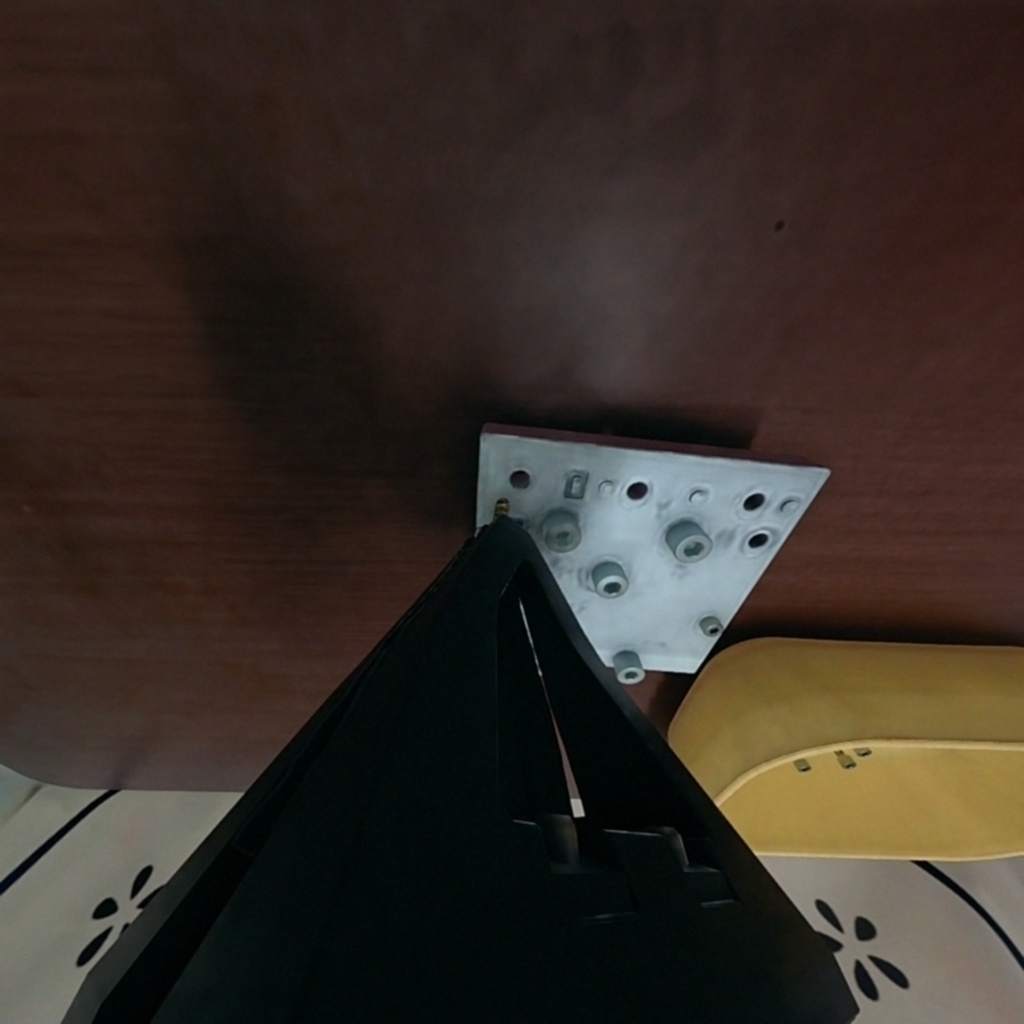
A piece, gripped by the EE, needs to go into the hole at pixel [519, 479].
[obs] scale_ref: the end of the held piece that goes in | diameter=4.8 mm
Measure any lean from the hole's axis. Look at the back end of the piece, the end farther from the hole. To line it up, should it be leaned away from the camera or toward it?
Toward it

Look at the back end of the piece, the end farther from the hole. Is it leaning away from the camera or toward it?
Away

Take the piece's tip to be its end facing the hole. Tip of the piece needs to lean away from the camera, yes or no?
Yes

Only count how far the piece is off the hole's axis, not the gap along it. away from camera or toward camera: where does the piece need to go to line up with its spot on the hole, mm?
toward camera, 8 mm

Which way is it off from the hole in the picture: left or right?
Left

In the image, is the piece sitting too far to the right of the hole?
No

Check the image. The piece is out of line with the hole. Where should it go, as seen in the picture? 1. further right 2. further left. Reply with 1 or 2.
1
